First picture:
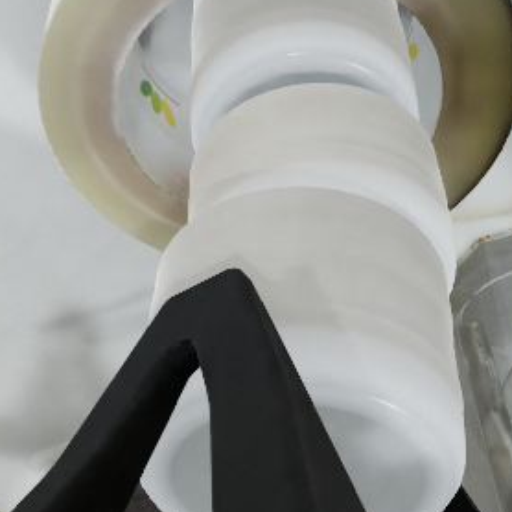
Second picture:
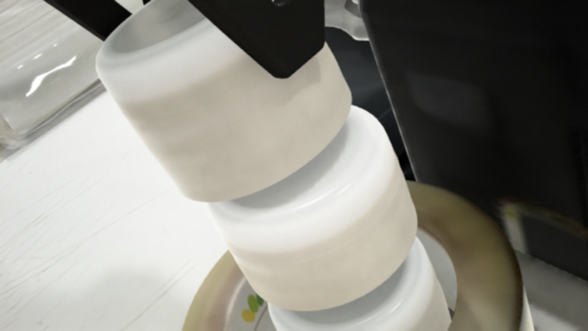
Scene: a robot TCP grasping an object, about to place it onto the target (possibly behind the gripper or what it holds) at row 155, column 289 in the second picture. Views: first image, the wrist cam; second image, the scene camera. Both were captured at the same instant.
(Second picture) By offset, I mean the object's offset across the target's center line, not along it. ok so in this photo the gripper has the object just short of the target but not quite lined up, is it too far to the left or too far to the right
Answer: too far to the left
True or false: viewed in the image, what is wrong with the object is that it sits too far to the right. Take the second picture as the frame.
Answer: False
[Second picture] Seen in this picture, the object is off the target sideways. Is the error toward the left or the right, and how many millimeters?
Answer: Toward the left, 4.4 mm
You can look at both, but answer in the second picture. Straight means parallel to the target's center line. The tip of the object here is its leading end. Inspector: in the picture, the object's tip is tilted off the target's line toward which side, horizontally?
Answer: Right
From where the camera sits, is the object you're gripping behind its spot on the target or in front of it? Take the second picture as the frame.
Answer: Behind
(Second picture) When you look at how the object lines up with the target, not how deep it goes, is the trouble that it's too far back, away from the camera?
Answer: Yes
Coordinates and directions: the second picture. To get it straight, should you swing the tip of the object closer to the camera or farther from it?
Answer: farther
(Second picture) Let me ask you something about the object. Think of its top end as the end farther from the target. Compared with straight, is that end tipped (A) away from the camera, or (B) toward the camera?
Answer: A
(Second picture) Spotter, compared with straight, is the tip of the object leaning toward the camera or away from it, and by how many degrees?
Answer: Toward the camera, 3°
